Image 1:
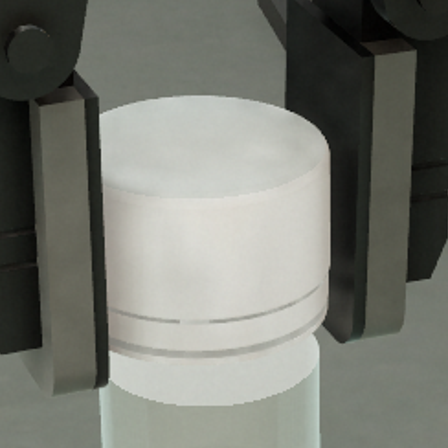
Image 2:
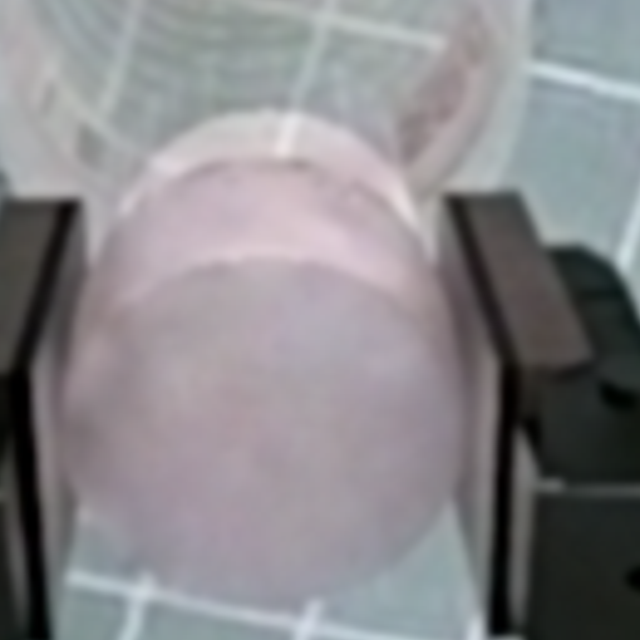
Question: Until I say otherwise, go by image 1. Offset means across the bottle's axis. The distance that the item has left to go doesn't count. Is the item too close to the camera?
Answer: No.
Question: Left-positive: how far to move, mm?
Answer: -1 mm
